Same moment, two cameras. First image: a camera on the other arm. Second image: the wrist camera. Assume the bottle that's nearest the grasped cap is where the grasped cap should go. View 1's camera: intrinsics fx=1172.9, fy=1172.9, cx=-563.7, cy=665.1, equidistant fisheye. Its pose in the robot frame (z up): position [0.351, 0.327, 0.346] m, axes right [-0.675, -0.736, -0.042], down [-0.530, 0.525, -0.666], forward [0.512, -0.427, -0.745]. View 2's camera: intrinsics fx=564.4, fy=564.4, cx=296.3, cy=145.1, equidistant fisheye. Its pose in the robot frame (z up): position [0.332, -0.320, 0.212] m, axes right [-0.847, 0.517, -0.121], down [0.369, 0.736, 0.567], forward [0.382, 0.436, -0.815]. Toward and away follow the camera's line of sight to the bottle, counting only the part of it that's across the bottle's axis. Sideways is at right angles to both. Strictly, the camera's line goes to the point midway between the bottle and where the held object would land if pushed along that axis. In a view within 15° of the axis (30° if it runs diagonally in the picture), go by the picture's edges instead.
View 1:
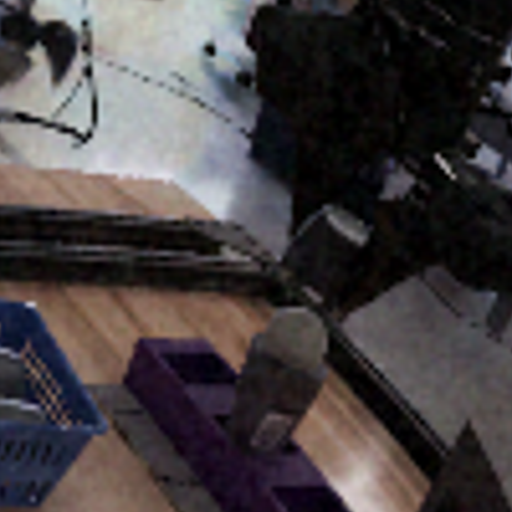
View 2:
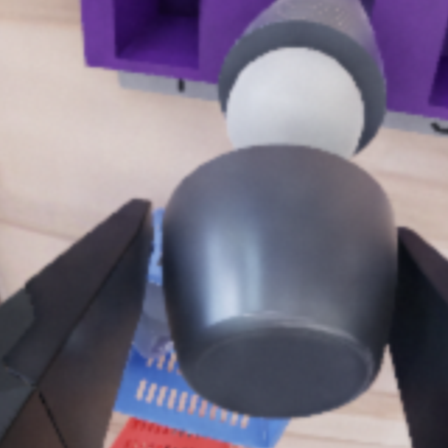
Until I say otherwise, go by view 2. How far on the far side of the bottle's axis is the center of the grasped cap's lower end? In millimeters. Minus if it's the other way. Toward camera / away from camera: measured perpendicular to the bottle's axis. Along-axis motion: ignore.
+2.3
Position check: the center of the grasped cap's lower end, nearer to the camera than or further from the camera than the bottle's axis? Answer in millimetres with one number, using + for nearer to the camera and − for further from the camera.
-2.3
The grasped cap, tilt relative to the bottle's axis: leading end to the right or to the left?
Left
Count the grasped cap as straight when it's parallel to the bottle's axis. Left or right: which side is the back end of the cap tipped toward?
Right
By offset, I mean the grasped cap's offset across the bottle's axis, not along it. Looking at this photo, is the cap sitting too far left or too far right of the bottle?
It's sitting too far right.
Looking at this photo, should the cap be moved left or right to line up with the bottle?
It should be moved left.
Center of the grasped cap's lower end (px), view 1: (322, 275)
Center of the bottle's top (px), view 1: (307, 312)
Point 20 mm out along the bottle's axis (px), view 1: (321, 278)
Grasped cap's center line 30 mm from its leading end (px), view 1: (348, 227)
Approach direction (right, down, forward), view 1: [0.04, 0.67, 0.74]
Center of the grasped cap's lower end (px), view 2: (279, 238)
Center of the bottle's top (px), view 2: (285, 155)
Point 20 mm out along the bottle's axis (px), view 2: (270, 215)
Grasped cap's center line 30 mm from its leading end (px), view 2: (281, 372)
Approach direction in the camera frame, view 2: [0.12, -0.57, 0.81]
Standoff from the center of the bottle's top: 23.2 mm
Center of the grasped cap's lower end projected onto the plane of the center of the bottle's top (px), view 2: (294, 166)
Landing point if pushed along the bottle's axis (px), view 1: (307, 315)
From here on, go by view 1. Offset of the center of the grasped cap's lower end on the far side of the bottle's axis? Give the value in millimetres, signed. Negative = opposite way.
-3.4
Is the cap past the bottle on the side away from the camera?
No
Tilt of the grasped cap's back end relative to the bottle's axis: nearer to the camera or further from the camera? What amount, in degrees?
Nearer, 5.4°
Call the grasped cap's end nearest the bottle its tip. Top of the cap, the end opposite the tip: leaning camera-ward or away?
Camera-ward
